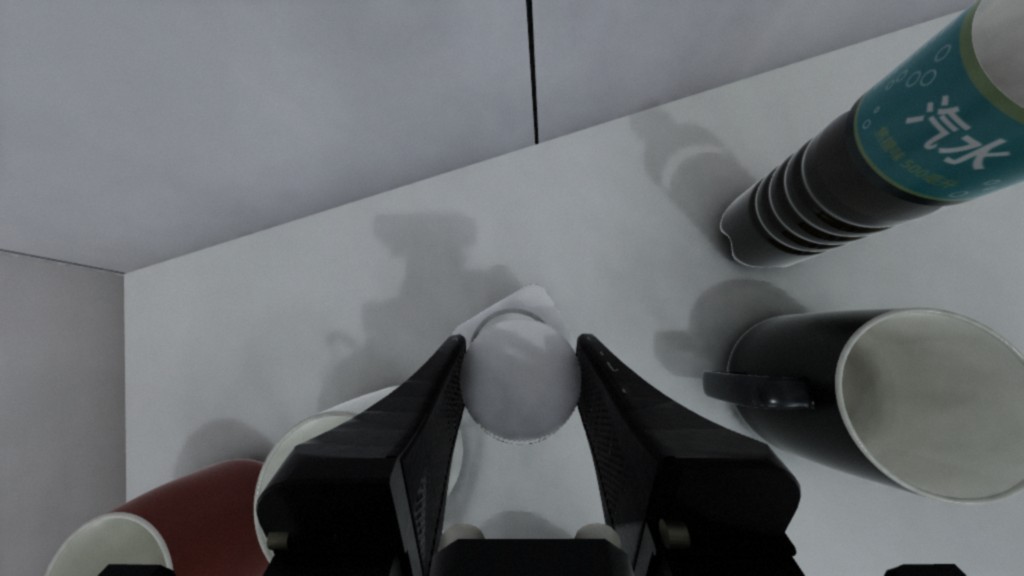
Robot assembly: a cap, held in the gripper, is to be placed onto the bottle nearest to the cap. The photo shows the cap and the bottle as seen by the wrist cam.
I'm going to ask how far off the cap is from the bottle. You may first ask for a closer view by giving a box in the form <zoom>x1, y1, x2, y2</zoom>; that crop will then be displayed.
<zoom>390, 290, 630, 530</zoom>
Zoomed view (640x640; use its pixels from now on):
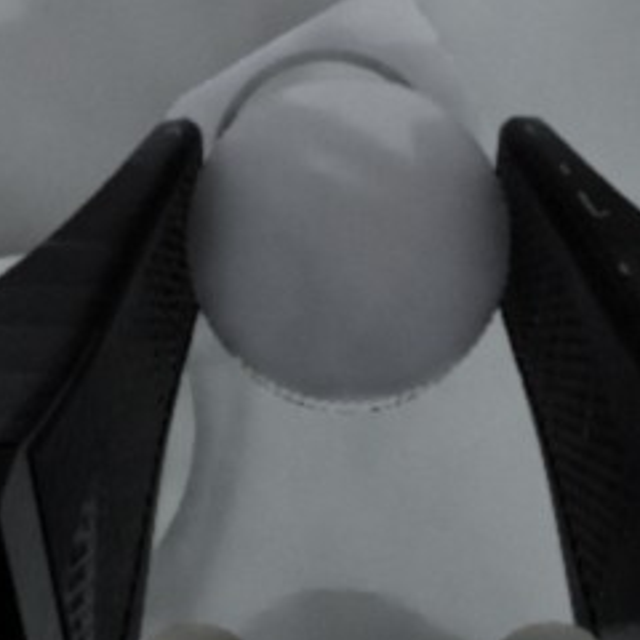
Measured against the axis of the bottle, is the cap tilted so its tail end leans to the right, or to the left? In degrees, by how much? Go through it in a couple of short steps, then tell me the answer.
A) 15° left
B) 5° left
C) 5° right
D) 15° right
Leading end at (346, 250)
10 mm back along its center line: (347, 235)
If it were straight, that would be at (340, 258)
The difference has a component of 7.0 px to the right
At about 7.54 px/mm, that's 7.0 / 7.54 = 0.9 mm
Its tail end leans asin(0.9 / 10) = 5° that way, so its leading end points to the left
Final answer: C
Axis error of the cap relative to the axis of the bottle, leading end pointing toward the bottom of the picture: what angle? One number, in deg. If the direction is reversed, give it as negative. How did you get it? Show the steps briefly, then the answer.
Leading end at (346, 250)
10 mm back along its center line: (347, 235)
If it were straight, that would be at (340, 258)
The difference has a component of 22.7 px toward the top of the picture
At about 7.85 px/mm, that's 22.7 / 7.85 = 2.9 mm
Its tail end leans asin(2.9 / 10) = 17° that way, so its leading end points toward the bottom of the picture
Final answer: 17
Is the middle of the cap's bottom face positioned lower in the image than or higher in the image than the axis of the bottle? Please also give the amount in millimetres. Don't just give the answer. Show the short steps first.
Leading end at (346, 250), bottle at (326, 165)
Gap along the axis ≈ 8.9 mm
Pushed straight on, it lands at (351, 245)
Its miss has a component of 79.7 px toward the bottom of the picture
Scale that way ≈ 6.66 px/mm
Offset = 79.7 / 6.66 = 12.0 mm
Final answer: Lower, 12.0 mm
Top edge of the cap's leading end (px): (345, 111)
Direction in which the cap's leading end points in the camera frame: [0.01, 0.47, 0.88]
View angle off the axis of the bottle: 6°
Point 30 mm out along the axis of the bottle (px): (299, 165)
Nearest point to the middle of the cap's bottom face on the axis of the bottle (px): (319, 165)
